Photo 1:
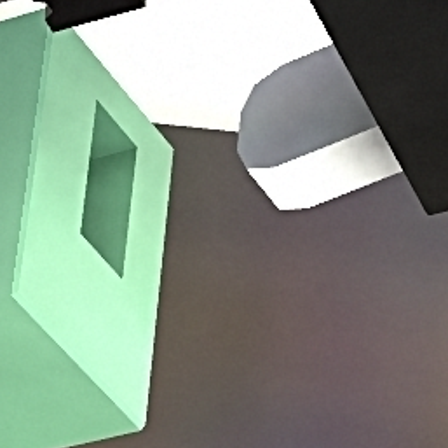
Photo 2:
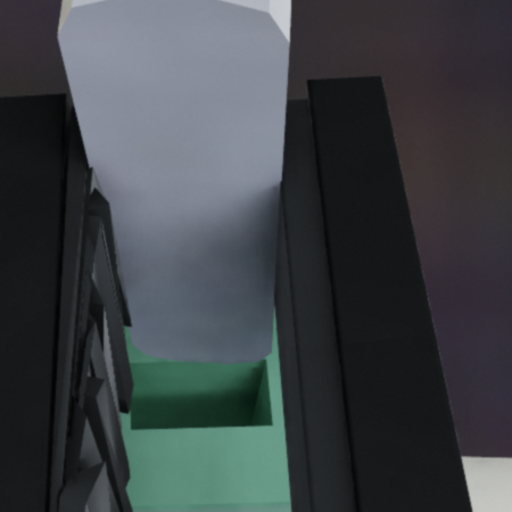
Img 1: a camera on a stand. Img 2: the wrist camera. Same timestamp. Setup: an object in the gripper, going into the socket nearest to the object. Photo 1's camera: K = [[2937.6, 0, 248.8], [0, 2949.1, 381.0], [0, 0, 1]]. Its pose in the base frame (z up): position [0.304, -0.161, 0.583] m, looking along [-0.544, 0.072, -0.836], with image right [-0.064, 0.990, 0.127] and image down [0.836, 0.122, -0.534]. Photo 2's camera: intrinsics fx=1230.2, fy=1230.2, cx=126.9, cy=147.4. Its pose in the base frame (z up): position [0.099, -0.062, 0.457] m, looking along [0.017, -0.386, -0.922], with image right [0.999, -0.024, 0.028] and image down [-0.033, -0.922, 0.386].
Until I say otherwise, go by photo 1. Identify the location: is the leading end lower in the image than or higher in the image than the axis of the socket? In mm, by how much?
Lower, 0.2 mm
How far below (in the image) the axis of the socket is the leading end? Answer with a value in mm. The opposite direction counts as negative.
+0.2
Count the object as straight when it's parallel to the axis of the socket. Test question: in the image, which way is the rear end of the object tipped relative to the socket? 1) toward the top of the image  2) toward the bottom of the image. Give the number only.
1
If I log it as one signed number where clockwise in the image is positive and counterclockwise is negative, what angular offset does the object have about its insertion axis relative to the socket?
7°
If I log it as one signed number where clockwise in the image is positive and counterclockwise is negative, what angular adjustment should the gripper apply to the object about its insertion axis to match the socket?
-7°
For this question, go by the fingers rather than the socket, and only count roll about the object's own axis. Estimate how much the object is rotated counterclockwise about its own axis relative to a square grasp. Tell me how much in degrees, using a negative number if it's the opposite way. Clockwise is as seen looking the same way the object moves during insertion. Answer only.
-6
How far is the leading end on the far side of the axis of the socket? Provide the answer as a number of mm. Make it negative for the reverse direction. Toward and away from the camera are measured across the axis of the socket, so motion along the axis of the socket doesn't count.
+0.4
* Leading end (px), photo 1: (255, 151)
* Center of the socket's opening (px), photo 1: (109, 189)
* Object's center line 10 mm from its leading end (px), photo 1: (334, 119)
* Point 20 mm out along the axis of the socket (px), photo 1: (270, 146)
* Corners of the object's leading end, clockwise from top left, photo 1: (242, 89), (274, 129), (268, 214), (235, 174)
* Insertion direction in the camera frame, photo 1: [-0.89, 0.20, 0.42]
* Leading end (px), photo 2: (204, 335)
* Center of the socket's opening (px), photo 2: (199, 393)
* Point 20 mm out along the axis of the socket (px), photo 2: (207, 331)
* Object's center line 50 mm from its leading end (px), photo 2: (187, 135)
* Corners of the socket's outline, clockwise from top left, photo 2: (128, 363), (266, 359), (272, 425), (130, 429)
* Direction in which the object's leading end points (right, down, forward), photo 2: [0.08, 0.47, 0.88]
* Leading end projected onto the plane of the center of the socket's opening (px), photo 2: (198, 390)
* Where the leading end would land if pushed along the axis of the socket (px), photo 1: (111, 190)
